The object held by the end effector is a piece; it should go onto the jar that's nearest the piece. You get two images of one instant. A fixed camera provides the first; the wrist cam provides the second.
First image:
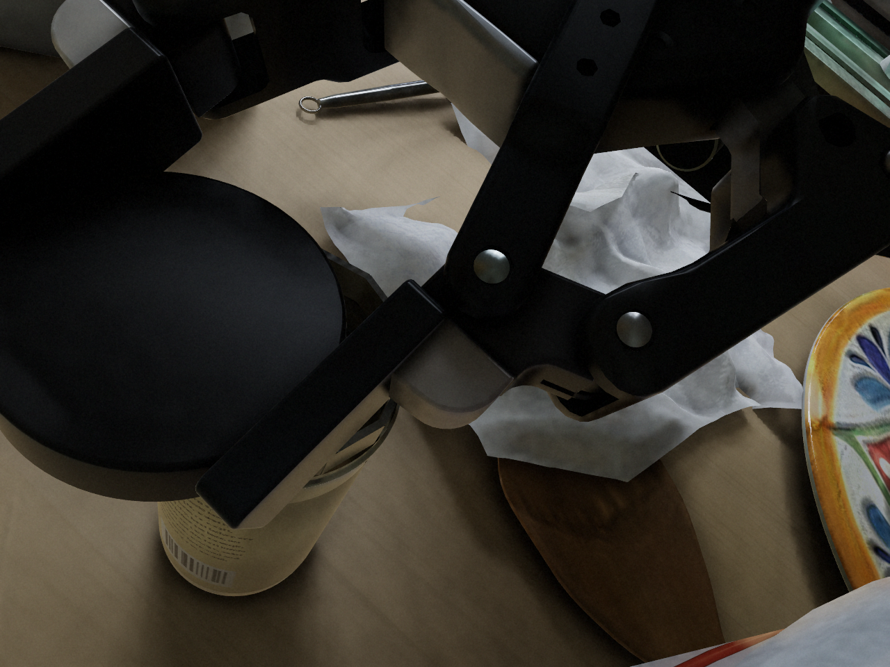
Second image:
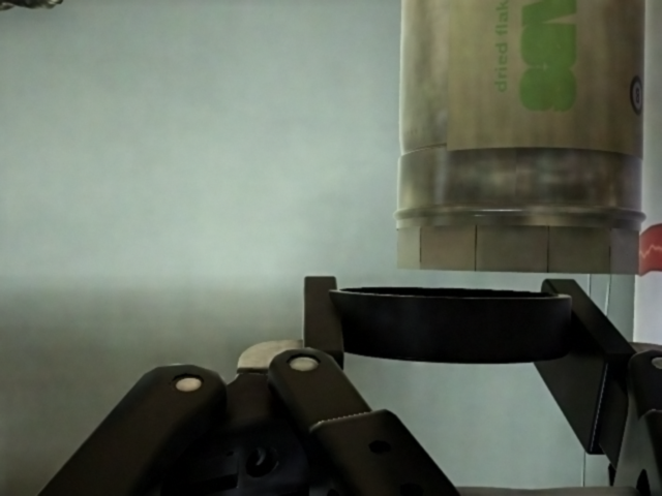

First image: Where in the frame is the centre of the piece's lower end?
(172, 342)

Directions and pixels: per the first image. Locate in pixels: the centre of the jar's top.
(289, 340)

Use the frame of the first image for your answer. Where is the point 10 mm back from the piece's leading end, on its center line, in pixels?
(172, 307)

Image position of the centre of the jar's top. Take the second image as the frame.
(513, 271)

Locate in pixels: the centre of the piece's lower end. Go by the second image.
(446, 292)

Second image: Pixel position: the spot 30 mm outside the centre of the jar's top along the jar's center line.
(511, 429)

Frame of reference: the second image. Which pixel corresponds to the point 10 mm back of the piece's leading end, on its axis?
(445, 339)

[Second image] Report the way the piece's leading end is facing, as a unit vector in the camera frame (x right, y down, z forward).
[0.02, -1.00, 0.01]

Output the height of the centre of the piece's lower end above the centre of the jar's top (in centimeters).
0.5

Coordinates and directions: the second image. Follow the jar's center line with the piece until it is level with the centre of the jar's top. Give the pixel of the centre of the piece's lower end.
(447, 269)

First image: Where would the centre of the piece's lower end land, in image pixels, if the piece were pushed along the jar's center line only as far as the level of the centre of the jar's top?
(172, 357)

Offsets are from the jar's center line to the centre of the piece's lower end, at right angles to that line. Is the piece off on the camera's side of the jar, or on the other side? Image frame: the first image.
the camera's side

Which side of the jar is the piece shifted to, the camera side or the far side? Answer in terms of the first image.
The camera side, 6 mm.

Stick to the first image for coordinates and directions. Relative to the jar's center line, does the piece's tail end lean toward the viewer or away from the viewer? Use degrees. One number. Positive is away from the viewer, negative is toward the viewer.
0

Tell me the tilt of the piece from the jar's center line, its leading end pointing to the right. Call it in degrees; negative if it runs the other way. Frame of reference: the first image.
0

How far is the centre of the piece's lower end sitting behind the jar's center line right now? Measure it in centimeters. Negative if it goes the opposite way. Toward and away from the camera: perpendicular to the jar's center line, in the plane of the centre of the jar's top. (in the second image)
1.4
